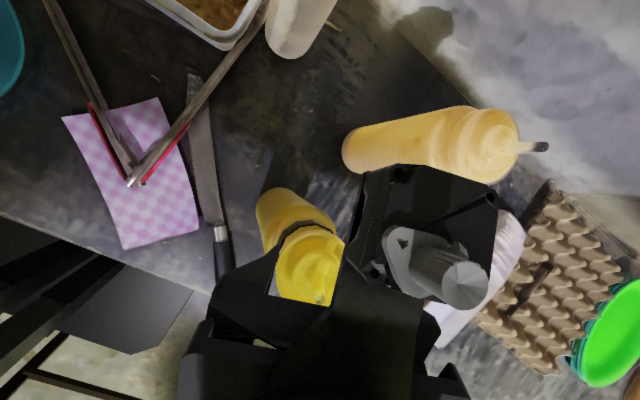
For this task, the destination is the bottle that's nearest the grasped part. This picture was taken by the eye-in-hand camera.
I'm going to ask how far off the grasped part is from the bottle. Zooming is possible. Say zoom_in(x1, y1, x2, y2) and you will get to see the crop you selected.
zoom_in(250, 190, 390, 330)
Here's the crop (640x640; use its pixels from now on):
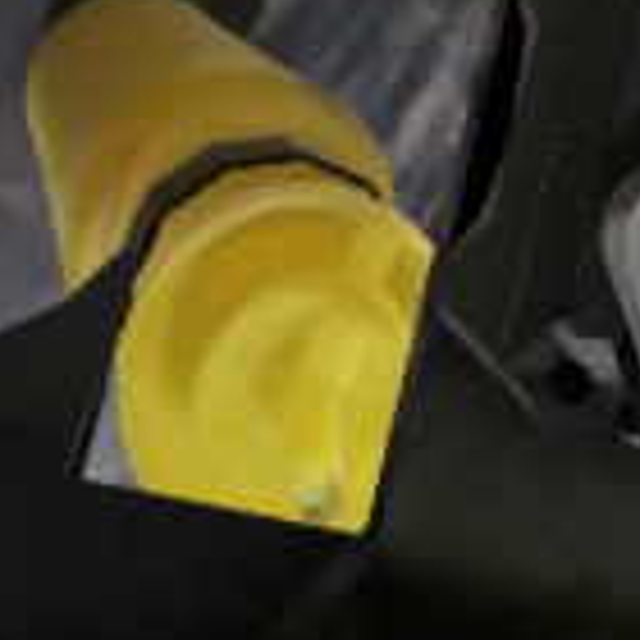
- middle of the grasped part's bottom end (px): [292, 351]
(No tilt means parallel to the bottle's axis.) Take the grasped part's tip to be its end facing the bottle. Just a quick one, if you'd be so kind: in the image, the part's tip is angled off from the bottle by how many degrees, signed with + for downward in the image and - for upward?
+4°
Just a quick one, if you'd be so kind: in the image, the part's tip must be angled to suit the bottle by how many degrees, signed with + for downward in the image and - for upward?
-4°
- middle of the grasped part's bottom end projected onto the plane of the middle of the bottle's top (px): [279, 331]
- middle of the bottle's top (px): [276, 300]
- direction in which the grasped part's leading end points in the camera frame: [-0.09, -0.09, 0.99]
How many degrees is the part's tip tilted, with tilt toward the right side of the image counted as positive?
10°
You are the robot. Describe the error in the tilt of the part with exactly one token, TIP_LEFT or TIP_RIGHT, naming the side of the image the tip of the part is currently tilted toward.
TIP_RIGHT
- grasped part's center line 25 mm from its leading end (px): [305, 411]
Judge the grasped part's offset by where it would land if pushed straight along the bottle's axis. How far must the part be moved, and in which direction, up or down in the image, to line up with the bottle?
5.5 mm up
